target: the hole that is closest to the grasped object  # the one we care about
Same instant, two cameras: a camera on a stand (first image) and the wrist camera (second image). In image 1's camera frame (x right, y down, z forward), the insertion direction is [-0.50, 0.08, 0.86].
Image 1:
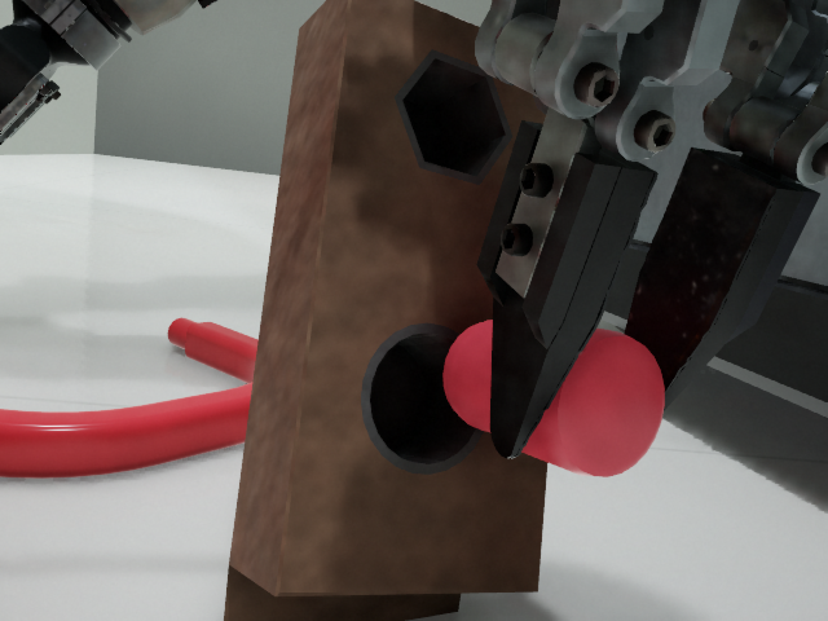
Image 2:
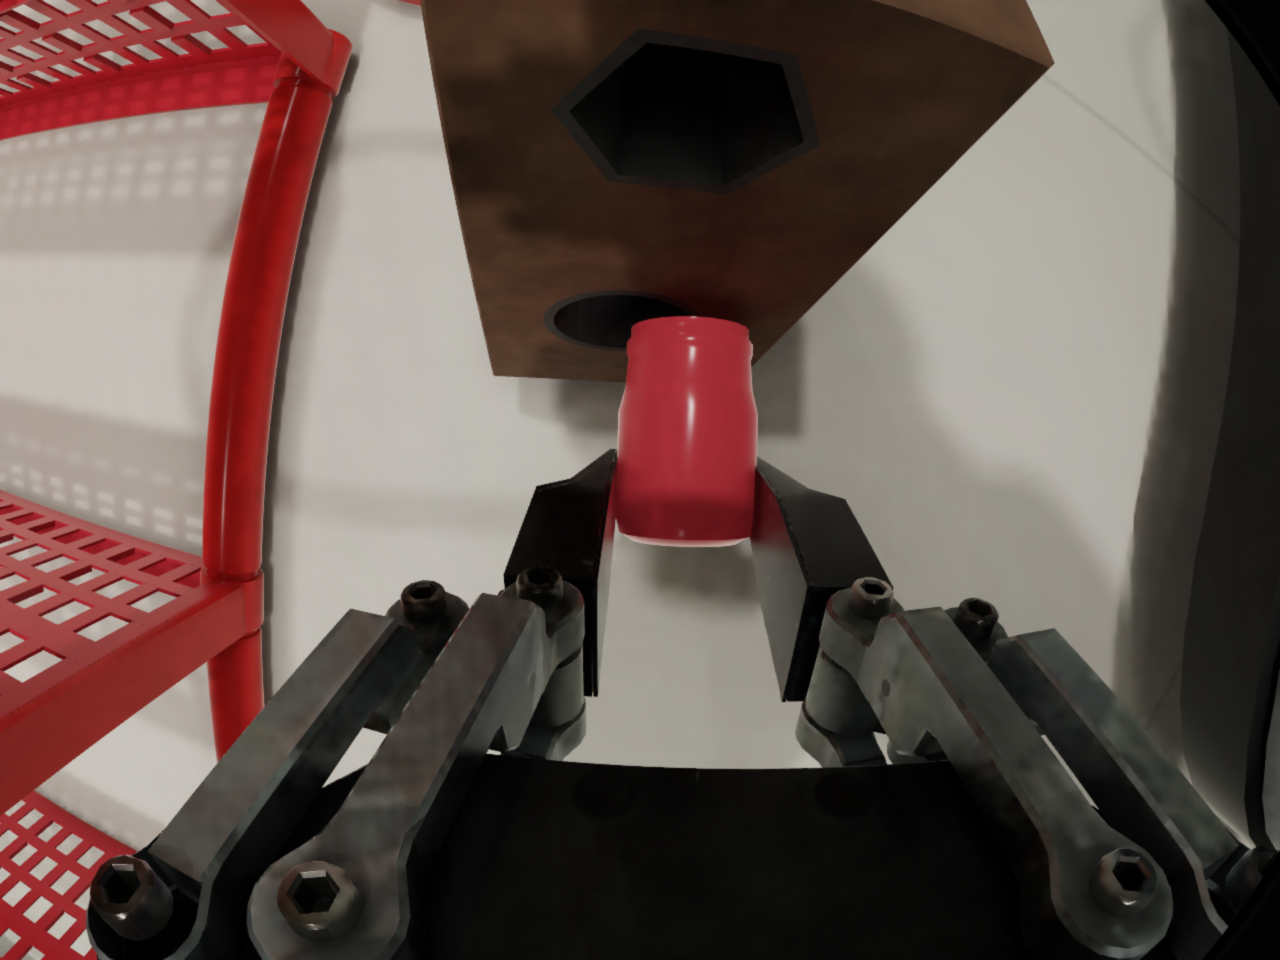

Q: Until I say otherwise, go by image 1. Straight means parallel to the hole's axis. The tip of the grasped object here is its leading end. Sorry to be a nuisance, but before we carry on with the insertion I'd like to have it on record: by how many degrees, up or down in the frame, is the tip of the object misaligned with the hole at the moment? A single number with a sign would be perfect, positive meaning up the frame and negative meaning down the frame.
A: +9.3°
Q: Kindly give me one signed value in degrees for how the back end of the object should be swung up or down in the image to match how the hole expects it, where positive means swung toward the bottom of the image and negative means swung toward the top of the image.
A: -9.3°
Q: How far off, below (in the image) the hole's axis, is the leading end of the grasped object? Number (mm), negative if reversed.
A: -5.8
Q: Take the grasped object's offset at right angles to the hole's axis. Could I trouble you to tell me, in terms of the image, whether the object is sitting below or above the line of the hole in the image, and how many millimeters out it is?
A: Above, 5.8 mm
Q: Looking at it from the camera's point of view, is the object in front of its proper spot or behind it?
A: behind
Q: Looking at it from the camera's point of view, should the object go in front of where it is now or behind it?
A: front
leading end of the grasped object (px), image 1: [487, 372]
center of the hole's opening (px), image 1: [428, 398]
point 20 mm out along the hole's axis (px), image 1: [480, 400]
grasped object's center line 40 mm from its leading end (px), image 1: [611, 406]
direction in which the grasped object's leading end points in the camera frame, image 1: [-0.49, -0.08, 0.87]
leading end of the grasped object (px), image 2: [690, 330]
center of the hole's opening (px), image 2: [622, 323]
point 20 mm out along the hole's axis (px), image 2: [620, 416]
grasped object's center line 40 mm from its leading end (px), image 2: [684, 530]
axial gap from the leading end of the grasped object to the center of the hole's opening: 3.3 mm
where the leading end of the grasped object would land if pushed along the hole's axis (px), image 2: [690, 315]
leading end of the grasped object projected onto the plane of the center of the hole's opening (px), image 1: [479, 372]
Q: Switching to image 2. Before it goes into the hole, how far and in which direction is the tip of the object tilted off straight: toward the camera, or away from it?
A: 9.3° toward the camera
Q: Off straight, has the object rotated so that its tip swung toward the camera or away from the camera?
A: Toward the camera
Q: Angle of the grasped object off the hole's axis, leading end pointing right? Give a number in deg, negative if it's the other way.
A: 0.8
